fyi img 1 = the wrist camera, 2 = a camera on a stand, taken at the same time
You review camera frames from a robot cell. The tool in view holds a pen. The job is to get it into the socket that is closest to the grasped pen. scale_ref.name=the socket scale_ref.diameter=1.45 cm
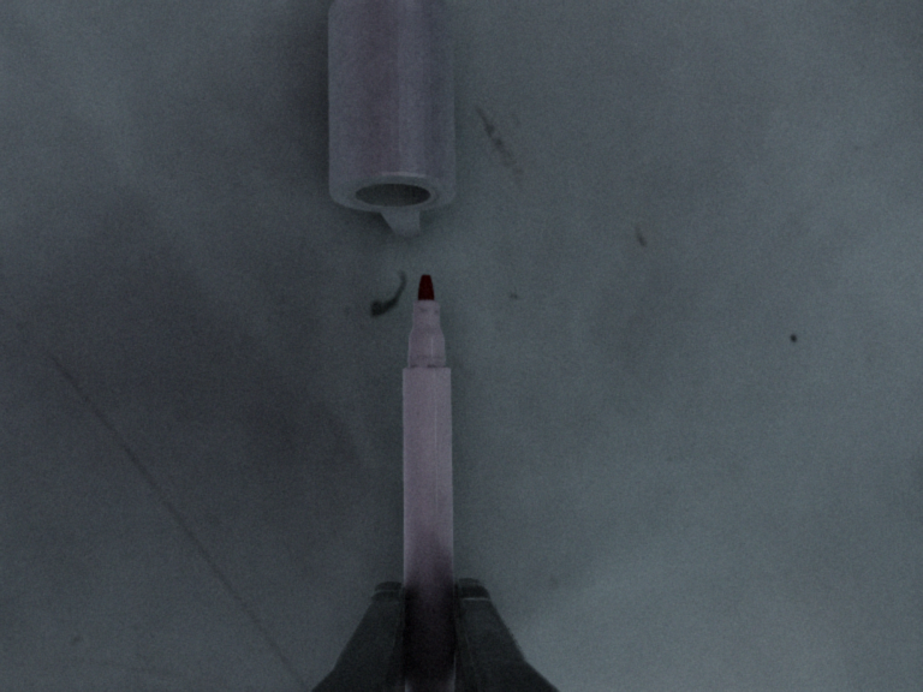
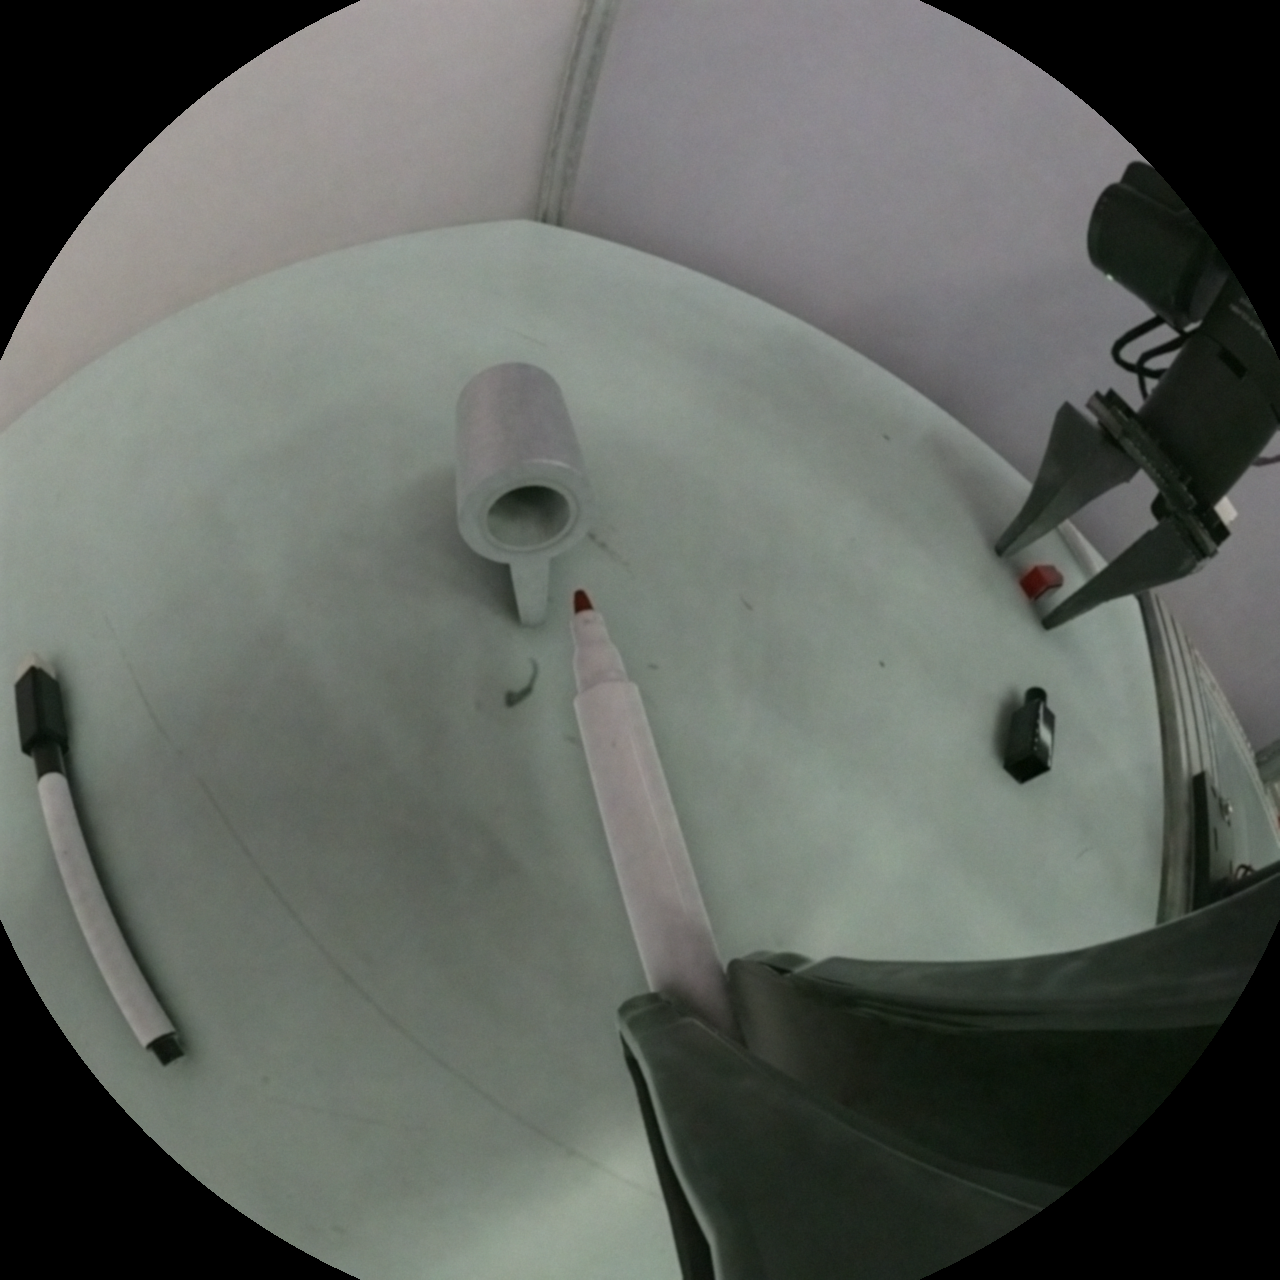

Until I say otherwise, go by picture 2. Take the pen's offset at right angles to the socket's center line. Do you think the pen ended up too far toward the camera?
No
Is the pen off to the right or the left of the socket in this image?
The right
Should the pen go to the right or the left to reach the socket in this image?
The left
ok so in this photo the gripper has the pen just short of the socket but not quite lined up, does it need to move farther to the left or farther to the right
farther to the left
